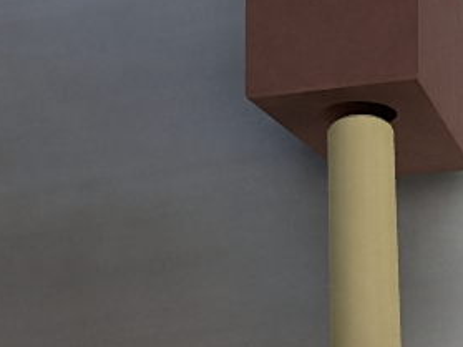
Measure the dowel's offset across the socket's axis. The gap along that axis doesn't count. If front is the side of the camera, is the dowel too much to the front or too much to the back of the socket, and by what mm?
Too much to the front, 8.8 mm.

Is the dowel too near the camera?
Yes

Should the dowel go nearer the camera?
No

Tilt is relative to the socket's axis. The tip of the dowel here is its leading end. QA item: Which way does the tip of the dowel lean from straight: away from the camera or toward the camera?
The tip leans 10° away from the camera.
